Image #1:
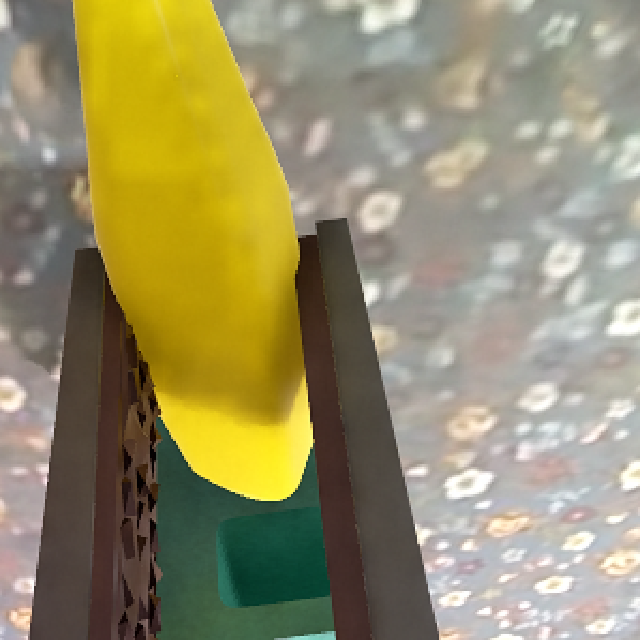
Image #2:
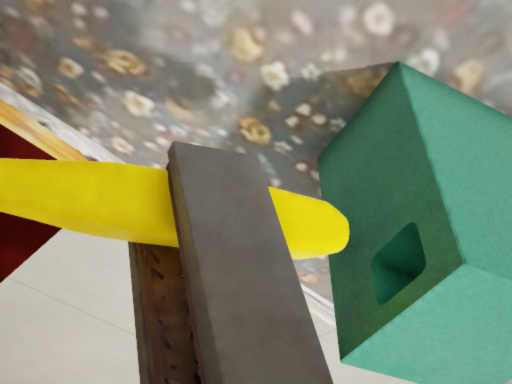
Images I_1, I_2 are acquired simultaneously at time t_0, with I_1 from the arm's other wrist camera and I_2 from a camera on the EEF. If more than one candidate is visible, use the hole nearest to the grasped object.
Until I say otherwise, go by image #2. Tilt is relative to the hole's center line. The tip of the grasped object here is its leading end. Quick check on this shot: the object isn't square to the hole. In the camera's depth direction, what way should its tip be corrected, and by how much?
Toward the camera, 9°
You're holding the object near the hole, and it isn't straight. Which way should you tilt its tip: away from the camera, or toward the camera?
toward
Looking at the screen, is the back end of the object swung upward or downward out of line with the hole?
downward
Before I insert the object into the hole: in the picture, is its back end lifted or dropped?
Dropped
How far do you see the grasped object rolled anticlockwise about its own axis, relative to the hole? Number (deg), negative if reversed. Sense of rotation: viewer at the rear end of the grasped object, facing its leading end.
-26
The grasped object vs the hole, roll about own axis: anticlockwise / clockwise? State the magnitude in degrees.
Clockwise, 26°
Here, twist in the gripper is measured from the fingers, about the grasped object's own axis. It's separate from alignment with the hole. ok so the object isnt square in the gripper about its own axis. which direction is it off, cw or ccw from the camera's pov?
cw
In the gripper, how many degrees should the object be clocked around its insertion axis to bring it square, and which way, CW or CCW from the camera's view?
24° CCW
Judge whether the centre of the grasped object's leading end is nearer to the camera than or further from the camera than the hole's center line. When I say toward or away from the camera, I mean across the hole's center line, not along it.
Further
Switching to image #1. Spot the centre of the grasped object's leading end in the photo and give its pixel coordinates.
(256, 466)
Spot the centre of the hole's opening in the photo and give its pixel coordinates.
(279, 554)
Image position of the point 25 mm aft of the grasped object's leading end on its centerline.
(236, 386)
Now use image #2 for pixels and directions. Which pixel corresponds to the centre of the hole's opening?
(396, 263)
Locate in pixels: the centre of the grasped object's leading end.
(333, 234)
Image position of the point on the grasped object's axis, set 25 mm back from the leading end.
(249, 221)
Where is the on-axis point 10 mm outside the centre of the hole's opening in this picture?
(365, 252)
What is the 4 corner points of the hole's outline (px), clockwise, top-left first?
(369, 259), (414, 217), (428, 268), (378, 309)
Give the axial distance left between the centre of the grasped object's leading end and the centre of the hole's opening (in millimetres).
18.6 mm
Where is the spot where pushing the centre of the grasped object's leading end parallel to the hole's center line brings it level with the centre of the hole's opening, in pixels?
(391, 254)
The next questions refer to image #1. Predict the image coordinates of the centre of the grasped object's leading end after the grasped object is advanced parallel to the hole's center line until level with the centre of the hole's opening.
(270, 535)
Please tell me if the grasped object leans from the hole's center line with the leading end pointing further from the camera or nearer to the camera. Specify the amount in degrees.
Further, 13°
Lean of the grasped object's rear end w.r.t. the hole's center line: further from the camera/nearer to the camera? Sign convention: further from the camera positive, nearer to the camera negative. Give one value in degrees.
-13
